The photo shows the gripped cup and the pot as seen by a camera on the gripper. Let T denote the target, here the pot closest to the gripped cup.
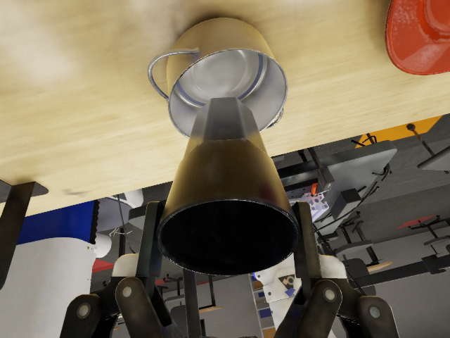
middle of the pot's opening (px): (229, 107)
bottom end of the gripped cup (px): (224, 122)
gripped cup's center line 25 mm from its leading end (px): (225, 137)
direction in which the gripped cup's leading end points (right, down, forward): [-0.02, -0.66, 0.75]
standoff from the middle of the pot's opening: 12.5 mm
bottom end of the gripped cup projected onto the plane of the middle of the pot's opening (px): (222, 113)
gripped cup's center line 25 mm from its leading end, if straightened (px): (230, 142)
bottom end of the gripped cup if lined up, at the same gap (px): (232, 116)

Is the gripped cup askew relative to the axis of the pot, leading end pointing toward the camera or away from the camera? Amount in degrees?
18° away

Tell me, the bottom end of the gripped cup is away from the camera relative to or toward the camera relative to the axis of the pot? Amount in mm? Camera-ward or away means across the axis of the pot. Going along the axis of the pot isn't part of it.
5.1 mm away

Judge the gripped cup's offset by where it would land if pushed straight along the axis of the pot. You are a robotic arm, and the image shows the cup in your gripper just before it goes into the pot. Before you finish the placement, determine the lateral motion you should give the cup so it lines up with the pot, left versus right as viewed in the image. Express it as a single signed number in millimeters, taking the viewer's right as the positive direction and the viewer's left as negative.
+8.4 mm

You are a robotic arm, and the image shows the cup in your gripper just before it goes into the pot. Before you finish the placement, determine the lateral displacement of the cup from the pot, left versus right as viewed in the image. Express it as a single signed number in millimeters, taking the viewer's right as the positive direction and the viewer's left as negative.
-8.4 mm

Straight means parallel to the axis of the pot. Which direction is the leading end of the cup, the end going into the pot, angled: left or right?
right

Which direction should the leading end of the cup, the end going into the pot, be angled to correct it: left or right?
left
